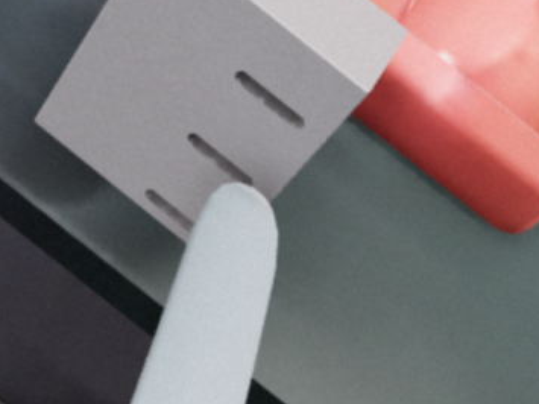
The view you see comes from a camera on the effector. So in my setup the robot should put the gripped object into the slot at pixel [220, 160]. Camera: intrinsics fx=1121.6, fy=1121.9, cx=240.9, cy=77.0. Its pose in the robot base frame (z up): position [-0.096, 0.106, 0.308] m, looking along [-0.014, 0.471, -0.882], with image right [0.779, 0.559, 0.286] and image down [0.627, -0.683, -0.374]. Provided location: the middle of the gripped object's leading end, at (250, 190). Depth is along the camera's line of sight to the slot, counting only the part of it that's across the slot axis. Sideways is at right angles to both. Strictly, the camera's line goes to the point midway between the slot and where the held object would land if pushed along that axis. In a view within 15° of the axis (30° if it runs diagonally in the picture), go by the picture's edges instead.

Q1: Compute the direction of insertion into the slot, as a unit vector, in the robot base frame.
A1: [0.00, 0.92, -0.40]
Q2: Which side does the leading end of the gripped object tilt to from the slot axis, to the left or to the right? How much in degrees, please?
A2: Left, 11°
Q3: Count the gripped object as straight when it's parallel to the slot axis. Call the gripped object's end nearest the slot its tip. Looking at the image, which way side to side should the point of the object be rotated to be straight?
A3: Right
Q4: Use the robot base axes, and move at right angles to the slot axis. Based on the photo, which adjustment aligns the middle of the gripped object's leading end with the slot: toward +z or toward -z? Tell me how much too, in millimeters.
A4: -z, 3.3 mm
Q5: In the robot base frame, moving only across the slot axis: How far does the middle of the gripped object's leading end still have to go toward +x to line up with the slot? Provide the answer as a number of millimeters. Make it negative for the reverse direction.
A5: -9.9
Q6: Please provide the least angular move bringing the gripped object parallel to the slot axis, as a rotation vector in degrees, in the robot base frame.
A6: [11, -4, -9]
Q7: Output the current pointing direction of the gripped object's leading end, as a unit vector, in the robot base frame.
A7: [-0.17, 0.81, -0.56]
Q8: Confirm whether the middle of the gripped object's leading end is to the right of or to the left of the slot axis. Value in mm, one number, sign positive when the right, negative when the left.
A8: 10.1
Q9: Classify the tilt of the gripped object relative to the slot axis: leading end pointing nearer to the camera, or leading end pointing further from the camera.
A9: Further
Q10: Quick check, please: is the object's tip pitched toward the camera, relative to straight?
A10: No
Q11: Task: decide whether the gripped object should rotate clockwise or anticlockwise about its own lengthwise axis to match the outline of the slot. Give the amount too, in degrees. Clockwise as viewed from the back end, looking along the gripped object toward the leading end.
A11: Clockwise, 2°
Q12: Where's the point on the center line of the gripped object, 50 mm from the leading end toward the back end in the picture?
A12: (212, 327)
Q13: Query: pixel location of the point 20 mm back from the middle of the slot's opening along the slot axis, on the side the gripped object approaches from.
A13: (184, 207)
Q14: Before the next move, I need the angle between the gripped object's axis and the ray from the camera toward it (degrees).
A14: 34°
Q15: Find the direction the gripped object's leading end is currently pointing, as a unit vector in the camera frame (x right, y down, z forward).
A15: [0.16, -0.46, 0.88]
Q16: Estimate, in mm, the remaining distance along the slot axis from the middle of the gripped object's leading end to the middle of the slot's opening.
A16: 5.5 mm
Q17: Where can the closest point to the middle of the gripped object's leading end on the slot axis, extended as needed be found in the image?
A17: (210, 173)
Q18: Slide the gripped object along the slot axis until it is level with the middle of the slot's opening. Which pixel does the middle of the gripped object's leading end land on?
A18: (259, 178)
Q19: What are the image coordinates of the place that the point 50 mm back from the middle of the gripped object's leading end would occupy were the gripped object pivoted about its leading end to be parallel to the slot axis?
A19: (153, 327)
